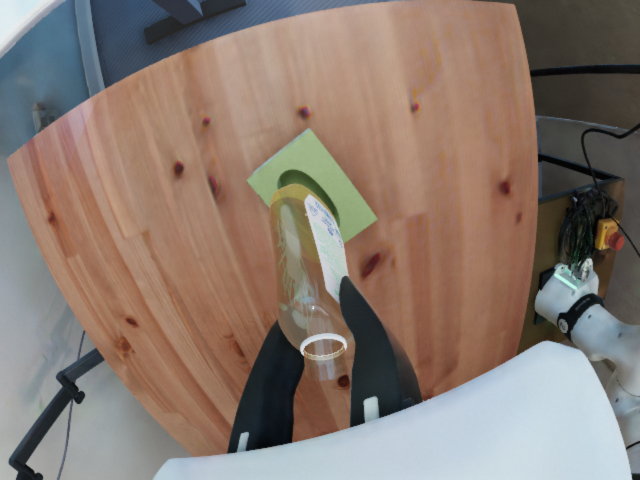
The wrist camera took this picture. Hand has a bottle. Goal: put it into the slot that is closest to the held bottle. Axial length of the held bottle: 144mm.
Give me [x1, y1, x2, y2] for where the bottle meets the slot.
[100, 70, 450, 420]
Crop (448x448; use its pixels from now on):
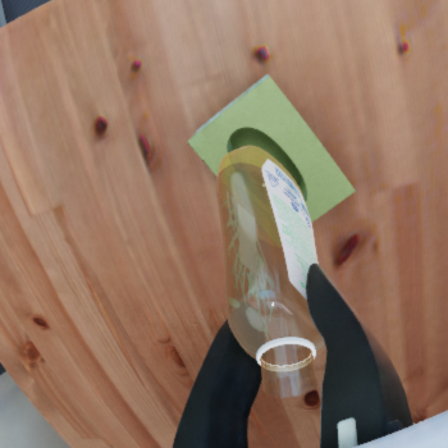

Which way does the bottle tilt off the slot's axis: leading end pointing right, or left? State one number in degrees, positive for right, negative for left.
0

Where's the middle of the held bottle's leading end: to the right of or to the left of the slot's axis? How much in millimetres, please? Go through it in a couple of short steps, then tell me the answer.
Leading end at [263, 183], slot at [268, 172]
Gap along the axis ≈ 30.8 mm
Pushed straight in, it lands at [262, 170]
Its miss has a component of 5.2 px left
Scale that way ≈ 1.36 px/mm
Offset = 5.2 / 1.36 = 3.8 mm
Answer: left, 3.8 mm

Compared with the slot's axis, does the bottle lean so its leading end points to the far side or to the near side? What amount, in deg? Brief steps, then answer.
If it were straight, the bottle would be seen about 18° from end-on
It's seen about 34° from end-on
Its rear end leans 34 - 18 = 16° to the far side, so its leading end points to the near side
Answer: near side, 16 degrees

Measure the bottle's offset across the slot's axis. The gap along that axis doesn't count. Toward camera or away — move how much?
1.8 mm away from the camera.

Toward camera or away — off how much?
1.8 mm toward the camera.
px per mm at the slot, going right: 1.4
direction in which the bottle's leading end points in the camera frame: [-0.10, -0.62, 0.77]
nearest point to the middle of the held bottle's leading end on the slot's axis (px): [269, 184]
